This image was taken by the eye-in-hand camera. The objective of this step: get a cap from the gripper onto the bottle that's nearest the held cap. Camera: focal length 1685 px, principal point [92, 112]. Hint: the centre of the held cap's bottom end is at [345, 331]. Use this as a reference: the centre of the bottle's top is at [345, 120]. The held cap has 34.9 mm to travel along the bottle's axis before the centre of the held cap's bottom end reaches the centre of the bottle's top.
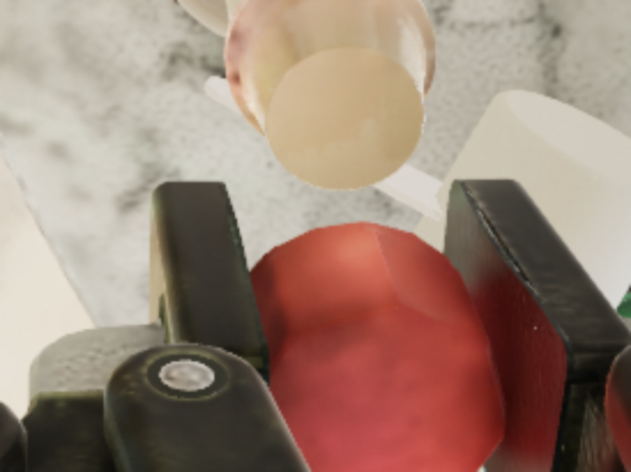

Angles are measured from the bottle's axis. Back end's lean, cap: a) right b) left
a

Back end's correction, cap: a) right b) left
b

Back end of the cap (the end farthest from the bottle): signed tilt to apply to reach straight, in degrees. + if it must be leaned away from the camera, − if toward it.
-5°

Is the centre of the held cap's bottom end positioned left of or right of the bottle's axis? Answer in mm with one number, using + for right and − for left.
-4.3

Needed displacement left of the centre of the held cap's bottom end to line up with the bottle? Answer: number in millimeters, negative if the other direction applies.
-4.3

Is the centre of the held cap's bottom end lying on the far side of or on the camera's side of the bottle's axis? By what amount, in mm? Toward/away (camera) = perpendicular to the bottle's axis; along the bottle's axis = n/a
Far side, 6.4 mm

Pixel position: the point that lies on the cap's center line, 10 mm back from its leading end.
[364, 394]

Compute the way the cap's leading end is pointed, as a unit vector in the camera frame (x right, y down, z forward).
[-0.04, -0.45, 0.89]

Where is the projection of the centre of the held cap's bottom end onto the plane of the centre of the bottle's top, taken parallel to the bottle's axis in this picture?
[318, 177]
